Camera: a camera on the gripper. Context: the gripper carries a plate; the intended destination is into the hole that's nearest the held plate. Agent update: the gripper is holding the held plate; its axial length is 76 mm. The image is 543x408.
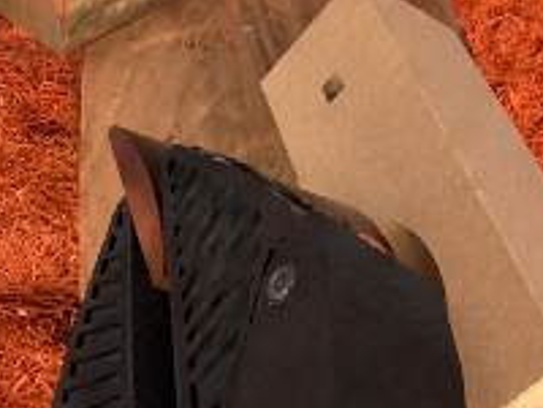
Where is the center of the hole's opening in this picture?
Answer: (420, 273)

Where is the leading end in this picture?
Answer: (385, 259)

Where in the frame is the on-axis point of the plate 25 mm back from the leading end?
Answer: (318, 241)

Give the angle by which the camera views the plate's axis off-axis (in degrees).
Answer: 36

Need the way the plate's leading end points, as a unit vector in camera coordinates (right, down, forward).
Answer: [0.59, 0.19, 0.78]

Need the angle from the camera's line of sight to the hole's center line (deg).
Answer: 42

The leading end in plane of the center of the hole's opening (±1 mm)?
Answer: No

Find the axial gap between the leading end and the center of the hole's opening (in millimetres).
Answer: 11.3

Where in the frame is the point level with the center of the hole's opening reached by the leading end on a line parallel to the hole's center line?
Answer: (416, 268)

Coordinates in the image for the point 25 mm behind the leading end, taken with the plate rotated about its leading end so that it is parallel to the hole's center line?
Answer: (306, 238)

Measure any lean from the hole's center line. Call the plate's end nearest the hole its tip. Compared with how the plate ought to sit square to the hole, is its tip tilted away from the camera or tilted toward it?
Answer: Away from the camera

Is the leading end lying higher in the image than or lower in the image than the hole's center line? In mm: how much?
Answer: 0.8 mm higher

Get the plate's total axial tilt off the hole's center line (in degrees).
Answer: 9
